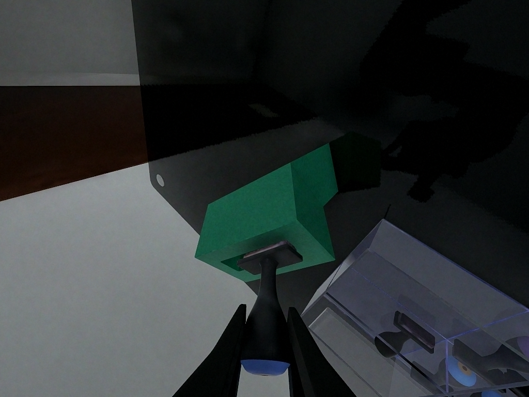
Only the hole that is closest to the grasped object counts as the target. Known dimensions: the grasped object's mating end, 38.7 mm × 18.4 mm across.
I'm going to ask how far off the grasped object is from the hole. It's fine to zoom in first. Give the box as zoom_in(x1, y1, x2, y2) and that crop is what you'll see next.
zoom_in(120, 60, 440, 380)
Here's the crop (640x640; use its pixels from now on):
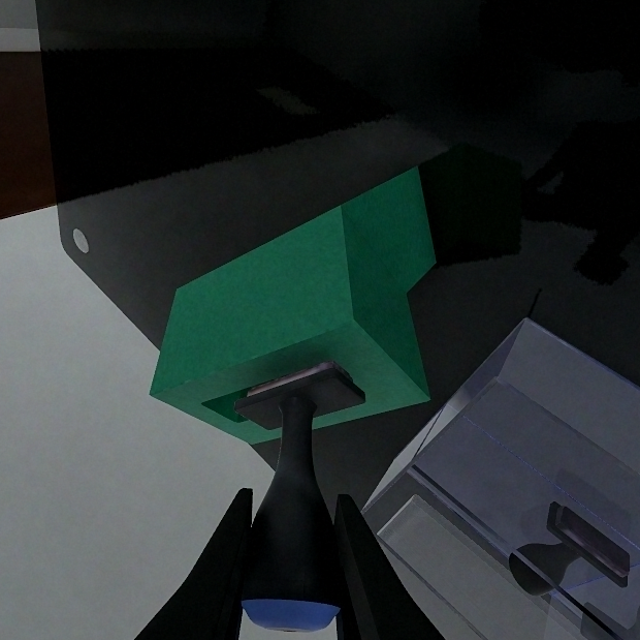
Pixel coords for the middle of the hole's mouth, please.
[261, 401]
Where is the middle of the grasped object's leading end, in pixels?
[298, 382]
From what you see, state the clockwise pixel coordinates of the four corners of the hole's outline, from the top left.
[199, 403], [290, 373], [325, 398], [237, 423]
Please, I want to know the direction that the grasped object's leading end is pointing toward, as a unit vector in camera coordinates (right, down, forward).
[0.05, -0.71, 0.70]
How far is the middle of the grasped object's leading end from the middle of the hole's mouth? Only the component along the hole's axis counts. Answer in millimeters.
5.6 mm
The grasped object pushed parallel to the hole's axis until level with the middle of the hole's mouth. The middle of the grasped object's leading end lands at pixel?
[298, 366]
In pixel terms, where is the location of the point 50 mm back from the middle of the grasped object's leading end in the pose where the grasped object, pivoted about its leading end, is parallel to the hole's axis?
[298, 574]
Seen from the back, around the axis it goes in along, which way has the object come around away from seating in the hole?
Counterclockwise
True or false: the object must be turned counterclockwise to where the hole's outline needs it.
False
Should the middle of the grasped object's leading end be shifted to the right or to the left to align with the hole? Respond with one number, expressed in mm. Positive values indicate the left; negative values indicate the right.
+12.9
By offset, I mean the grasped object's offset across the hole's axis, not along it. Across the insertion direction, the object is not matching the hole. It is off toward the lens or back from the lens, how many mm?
Toward the lens, 27.0 mm.
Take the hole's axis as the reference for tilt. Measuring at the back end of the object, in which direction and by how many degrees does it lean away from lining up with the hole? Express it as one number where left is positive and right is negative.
+2°
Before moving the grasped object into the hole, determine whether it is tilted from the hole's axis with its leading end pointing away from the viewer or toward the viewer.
Away
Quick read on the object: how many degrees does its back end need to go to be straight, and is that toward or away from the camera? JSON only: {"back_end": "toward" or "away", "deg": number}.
{"back_end": "away", "deg": 2}
